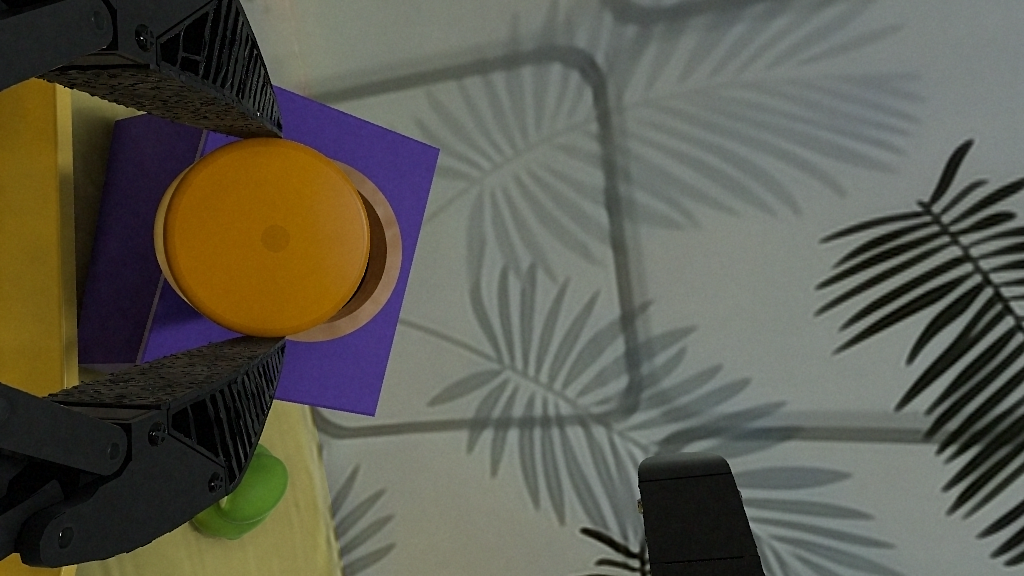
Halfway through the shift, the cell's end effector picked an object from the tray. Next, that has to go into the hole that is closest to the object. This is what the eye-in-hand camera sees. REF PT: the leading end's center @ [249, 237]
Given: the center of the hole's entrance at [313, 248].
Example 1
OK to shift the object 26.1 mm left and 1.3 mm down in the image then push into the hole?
No. That move goes the wrong way. Tilt the object's tail end 2° left and 4° up in the image, pivoting on its leading end. Move the object 26.1 mm right and 1.3 mm down in the image. Then guide it straight in.
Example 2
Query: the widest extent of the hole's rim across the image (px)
157 px
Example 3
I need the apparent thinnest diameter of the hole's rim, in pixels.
151 px
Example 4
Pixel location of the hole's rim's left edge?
[231, 246]
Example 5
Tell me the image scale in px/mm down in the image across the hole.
2.7
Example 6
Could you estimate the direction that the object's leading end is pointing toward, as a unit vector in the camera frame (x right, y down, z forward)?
[-0.52, -0.07, 0.85]
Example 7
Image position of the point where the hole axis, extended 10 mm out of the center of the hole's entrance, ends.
[319, 247]
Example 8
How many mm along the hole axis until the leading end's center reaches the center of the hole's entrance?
Unclear from nearly end-on: probably 6 to 34 mm. A side view would help.
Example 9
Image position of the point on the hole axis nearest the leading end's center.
[332, 244]
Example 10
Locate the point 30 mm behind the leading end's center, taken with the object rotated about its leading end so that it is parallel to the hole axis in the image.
[265, 230]
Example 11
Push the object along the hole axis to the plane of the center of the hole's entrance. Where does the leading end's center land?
[237, 242]
